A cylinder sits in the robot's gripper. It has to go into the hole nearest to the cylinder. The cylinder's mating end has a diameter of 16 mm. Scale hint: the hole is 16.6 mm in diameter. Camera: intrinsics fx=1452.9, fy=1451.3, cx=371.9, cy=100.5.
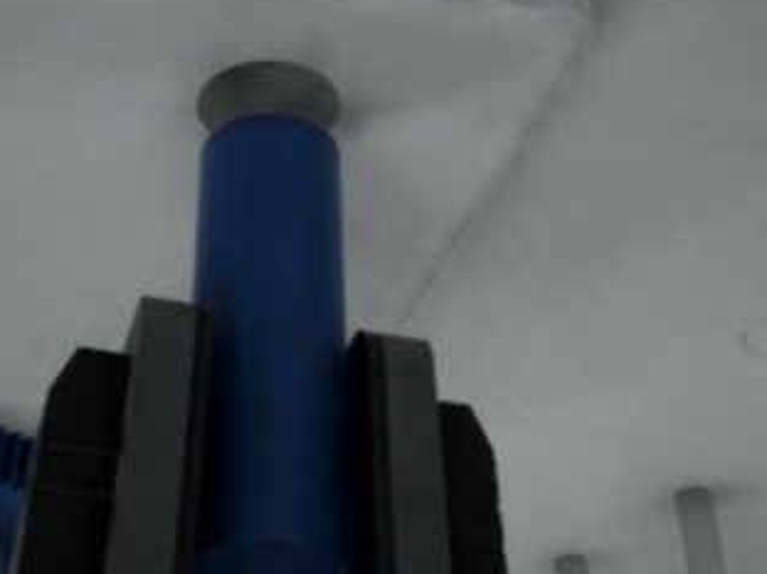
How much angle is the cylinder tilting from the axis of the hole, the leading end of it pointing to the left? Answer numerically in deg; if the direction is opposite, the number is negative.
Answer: -1
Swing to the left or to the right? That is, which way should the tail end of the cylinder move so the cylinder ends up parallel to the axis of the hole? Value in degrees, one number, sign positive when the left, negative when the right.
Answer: -1
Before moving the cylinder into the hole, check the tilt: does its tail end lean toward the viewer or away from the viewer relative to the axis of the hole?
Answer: Toward
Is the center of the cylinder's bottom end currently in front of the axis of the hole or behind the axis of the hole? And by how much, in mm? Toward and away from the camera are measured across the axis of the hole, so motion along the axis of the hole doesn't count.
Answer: 1.8 mm in front
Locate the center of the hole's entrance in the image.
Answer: (269, 108)
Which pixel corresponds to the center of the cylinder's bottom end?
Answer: (270, 157)
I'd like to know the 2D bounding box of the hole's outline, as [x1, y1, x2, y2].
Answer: [198, 61, 340, 150]
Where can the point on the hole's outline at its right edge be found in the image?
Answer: (340, 108)
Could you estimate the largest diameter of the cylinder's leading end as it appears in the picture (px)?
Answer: 141
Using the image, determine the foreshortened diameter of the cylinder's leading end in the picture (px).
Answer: 91
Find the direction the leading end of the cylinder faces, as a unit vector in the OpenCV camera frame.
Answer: [-0.04, -0.73, 0.68]
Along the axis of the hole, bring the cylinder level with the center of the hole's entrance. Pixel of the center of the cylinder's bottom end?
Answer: (270, 98)
